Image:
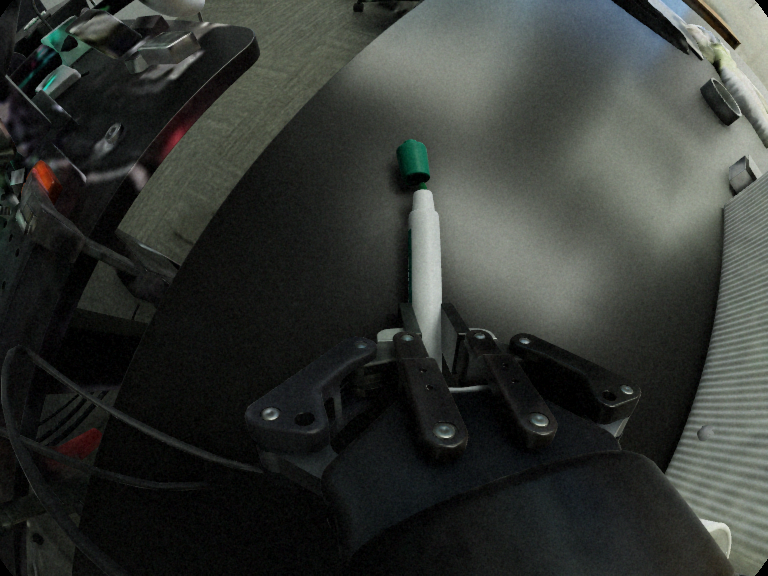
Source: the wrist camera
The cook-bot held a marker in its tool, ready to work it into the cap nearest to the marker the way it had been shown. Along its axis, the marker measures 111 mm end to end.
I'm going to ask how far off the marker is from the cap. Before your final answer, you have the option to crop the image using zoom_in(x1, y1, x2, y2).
zoom_in(370, 160, 470, 260)
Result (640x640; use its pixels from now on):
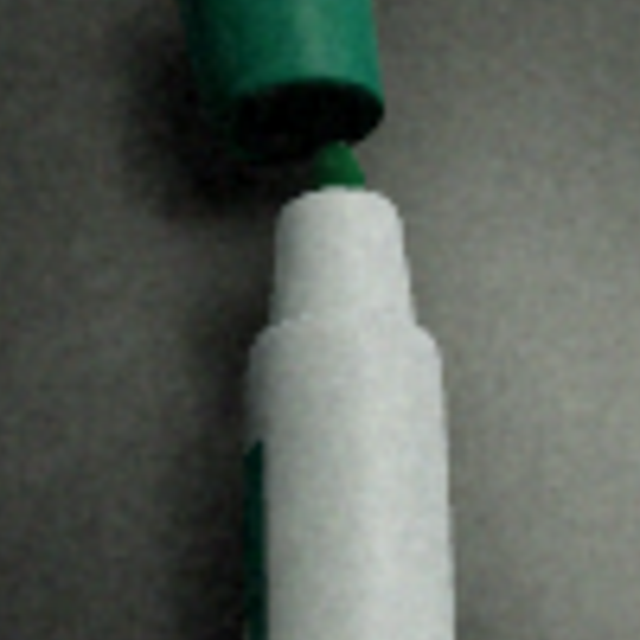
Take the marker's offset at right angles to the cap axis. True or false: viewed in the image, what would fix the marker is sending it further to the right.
False
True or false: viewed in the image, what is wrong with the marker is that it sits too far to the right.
True
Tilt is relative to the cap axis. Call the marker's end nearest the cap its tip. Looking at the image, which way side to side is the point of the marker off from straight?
Right
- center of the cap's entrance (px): [297, 124]
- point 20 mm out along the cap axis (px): [323, 311]
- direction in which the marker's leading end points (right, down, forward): [0.02, -0.98, 0.20]
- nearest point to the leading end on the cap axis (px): [301, 153]
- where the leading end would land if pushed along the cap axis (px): [331, 120]
